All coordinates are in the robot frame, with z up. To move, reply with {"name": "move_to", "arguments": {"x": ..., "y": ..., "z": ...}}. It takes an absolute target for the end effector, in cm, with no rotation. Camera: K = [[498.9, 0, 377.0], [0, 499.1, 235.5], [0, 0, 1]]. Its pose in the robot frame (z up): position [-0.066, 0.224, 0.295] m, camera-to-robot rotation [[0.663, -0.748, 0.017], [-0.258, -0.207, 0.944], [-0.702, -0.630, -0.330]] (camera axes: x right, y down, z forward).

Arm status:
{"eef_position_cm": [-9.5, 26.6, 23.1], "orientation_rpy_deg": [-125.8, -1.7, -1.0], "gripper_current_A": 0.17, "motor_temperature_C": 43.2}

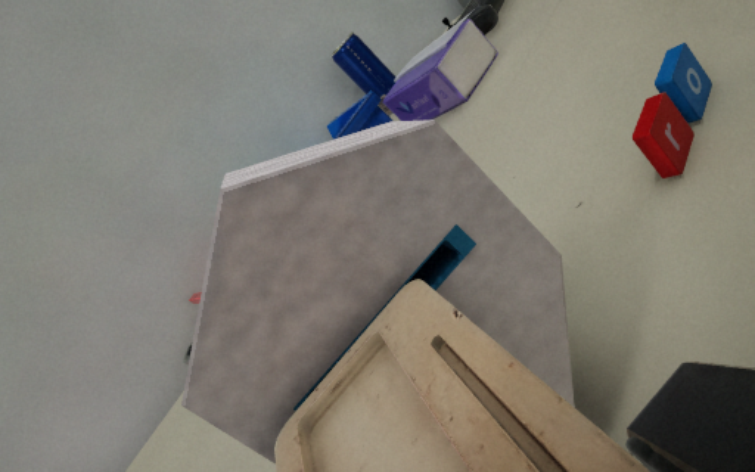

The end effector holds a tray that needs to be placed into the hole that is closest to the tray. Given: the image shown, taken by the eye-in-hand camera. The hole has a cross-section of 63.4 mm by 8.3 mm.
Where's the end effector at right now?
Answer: [-9.5, 26.6, 23.1]
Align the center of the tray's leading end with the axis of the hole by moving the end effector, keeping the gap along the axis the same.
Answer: {"name": "move_to", "arguments": {"x": -8.1, "y": 26.6, "z": 22.8}}
